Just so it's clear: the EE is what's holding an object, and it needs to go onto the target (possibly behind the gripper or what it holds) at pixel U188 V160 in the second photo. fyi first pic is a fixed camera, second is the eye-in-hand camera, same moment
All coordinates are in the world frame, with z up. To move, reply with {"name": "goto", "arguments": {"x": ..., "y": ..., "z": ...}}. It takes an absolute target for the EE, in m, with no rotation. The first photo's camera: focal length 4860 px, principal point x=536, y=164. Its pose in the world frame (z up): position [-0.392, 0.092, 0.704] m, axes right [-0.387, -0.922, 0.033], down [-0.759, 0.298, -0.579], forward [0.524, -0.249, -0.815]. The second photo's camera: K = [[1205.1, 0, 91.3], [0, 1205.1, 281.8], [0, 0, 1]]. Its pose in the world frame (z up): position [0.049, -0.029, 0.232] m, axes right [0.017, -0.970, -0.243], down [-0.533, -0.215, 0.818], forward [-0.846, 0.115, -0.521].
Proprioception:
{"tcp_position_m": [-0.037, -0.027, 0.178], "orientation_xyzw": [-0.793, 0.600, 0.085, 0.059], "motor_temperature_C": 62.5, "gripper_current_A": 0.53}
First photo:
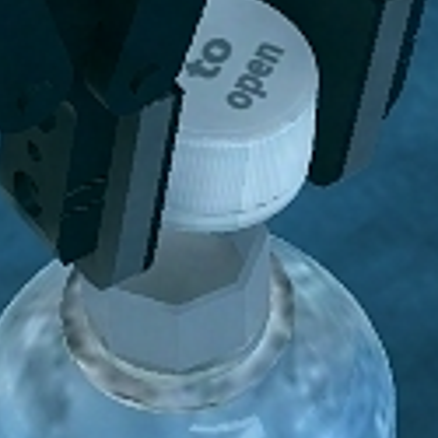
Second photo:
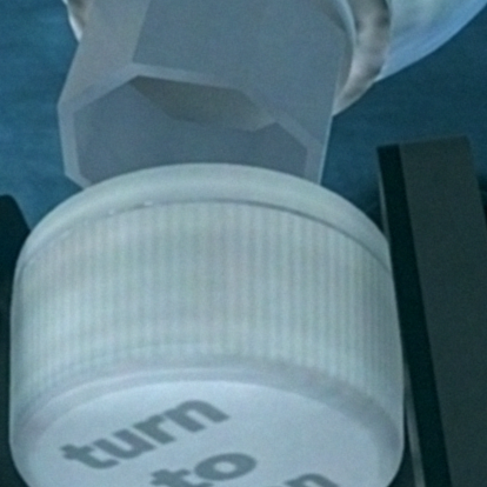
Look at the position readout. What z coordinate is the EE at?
0.178 m
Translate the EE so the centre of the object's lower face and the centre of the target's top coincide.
{"name": "goto", "arguments": {"x": -0.039, "y": -0.023, "z": 0.163}}
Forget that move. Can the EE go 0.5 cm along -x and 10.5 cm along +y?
{"name": "goto", "arguments": {"x": -0.042, "y": 0.078, "z": 0.178}}
